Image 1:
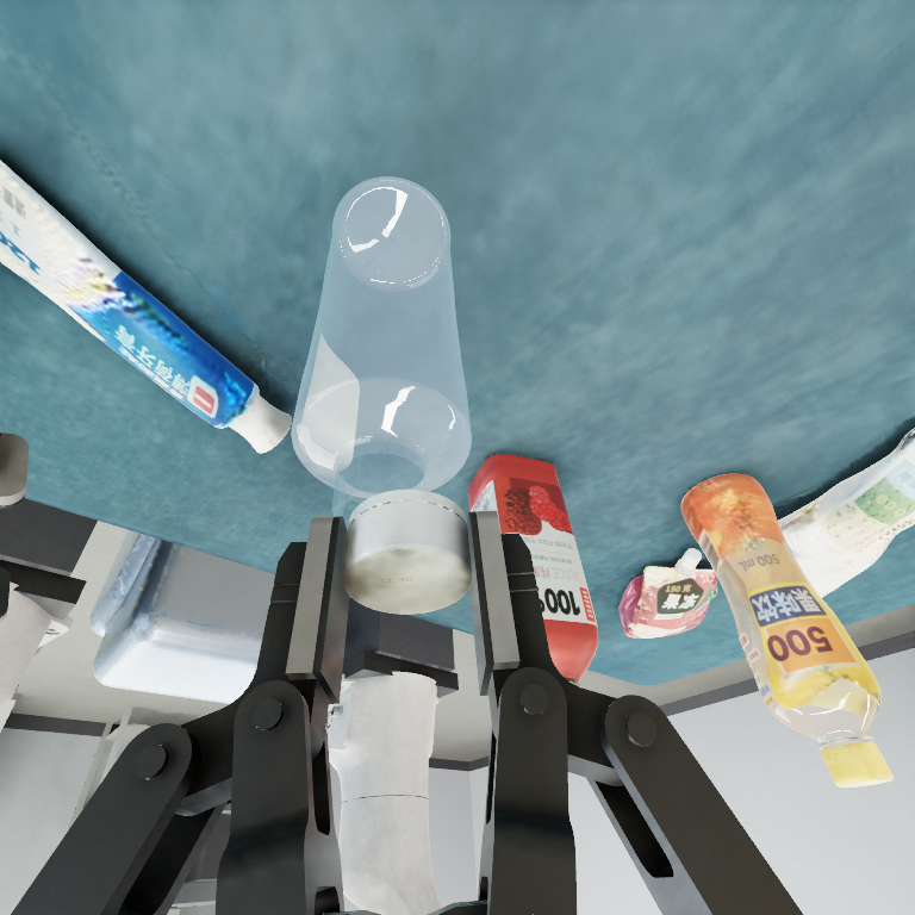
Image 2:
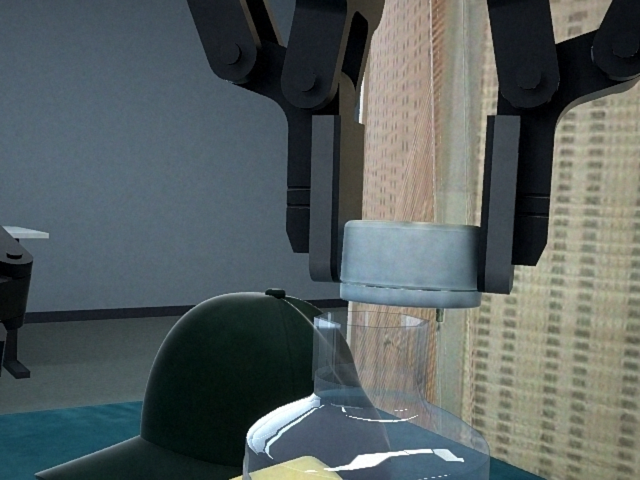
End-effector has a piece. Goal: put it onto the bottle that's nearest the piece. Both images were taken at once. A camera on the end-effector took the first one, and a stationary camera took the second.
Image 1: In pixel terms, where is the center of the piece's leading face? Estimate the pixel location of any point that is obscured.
(408, 526)

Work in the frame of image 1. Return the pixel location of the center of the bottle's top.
(380, 518)

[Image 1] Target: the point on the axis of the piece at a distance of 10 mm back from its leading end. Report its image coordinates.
(408, 559)

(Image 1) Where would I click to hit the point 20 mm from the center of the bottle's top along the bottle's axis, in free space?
(376, 585)

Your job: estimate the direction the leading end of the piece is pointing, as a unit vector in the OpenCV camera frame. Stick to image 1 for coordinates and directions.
[-0.06, -0.72, 0.69]

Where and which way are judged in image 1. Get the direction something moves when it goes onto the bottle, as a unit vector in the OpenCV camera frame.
[-0.06, -0.75, 0.66]

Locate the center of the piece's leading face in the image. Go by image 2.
(409, 301)

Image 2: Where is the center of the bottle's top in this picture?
(372, 318)

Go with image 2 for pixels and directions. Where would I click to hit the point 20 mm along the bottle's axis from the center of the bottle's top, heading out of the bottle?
(376, 230)

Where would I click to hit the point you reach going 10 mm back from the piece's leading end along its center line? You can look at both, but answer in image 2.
(411, 257)

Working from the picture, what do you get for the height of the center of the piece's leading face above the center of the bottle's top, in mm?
4

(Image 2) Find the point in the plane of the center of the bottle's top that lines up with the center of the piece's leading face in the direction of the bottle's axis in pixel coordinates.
(408, 320)

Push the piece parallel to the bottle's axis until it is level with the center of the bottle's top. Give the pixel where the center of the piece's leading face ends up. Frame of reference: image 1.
(408, 513)

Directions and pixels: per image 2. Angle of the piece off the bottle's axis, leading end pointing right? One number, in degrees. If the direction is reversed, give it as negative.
-0.4

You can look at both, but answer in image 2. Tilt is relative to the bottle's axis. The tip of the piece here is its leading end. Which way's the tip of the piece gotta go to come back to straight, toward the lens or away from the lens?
Away

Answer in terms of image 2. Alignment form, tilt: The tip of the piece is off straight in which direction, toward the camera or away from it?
The tip is off straight by 2.8° toward the camera.
